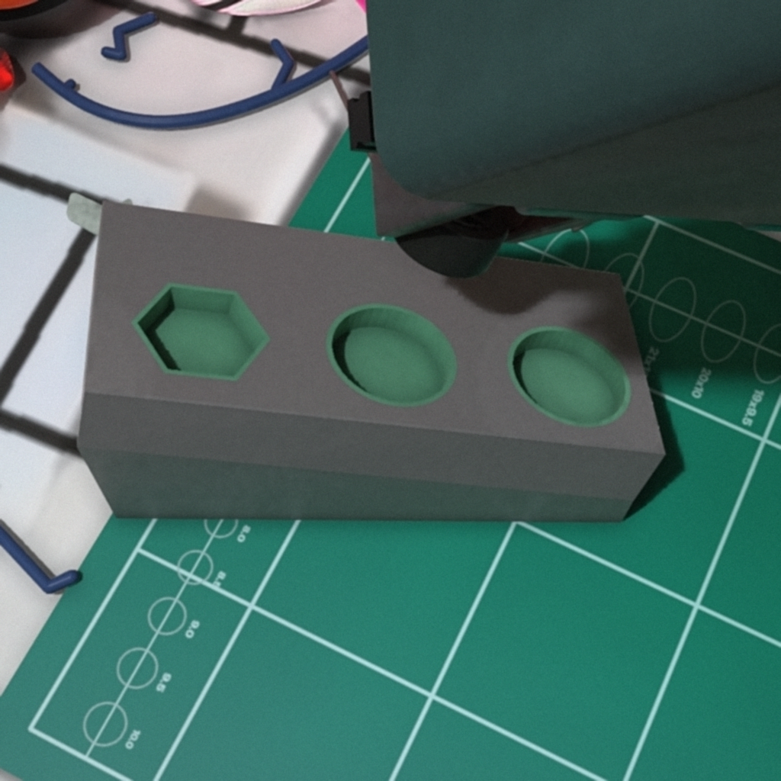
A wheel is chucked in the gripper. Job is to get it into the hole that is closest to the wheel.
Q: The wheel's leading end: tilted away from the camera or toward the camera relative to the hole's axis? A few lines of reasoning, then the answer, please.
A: Leading end at (438, 243)
10 mm back along its center line: (458, 208)
If it were straight, that would be at (452, 210)
The difference has a component of 5.0 px away from the camera
At about 2.97 px/mm, that's 5.0 / 2.97 = 1.7 mm
Its tail end leans asin(1.7 / 10) = 10° that way, so its leading end points toward the camera
So: Toward
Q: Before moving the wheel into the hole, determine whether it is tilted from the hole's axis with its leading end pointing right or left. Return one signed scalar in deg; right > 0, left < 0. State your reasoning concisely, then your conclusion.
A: Leading end at (438, 243)
10 mm back along its center line: (458, 208)
If it were straight, that would be at (452, 210)
The difference has a component of 5.0 px right
At about 4.67 px/mm, that's 5.0 / 4.67 = 1.1 mm
Its tail end leans asin(1.1 / 10) = 6° that way, so its leading end points left
So: -6
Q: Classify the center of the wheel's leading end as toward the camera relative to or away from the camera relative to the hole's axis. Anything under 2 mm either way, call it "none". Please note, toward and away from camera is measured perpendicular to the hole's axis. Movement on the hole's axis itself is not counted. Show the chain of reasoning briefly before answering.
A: Leading end at (438, 243), hole at (392, 353)
Gap along the axis ≈ 30.8 mm
Pushed straight in, it lands at (401, 335)
Its miss has a component of 20.1 px away from the camera
Scale that way ≈ 3.03 px/mm
Offset = 20.1 / 3.03 = 6.6 mm
So: Away
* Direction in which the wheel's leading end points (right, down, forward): [-0.40, 0.69, 0.60]
